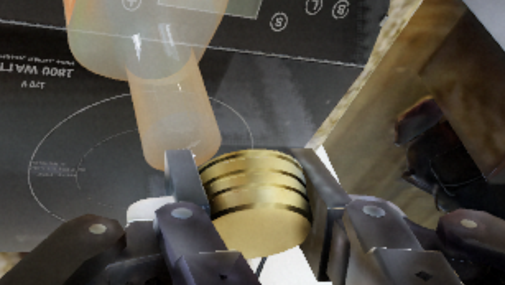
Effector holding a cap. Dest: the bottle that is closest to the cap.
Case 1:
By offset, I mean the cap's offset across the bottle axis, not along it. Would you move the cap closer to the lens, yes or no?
No
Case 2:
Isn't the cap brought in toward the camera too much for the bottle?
Yes
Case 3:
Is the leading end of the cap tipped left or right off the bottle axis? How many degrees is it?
Right, 8°
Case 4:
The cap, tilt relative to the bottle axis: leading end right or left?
Right
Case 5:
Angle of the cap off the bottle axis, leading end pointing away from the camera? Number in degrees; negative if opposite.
-1
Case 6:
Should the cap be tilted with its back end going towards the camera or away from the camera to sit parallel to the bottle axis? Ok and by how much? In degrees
Towards, 1°
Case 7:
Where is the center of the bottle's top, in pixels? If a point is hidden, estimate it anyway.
[182, 147]
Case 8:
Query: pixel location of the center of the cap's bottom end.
[245, 181]
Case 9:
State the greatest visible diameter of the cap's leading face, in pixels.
114 px
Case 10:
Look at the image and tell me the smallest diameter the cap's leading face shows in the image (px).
58 px
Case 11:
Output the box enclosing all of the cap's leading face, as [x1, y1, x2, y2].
[189, 148, 302, 208]
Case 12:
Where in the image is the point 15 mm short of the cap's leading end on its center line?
[253, 230]
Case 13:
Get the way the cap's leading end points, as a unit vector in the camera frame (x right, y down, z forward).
[-0.03, -0.82, 0.57]
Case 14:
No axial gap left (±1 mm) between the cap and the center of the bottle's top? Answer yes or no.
No
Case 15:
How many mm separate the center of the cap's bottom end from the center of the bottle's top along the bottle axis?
23 mm
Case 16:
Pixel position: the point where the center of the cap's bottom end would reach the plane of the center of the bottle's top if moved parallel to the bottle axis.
[224, 118]
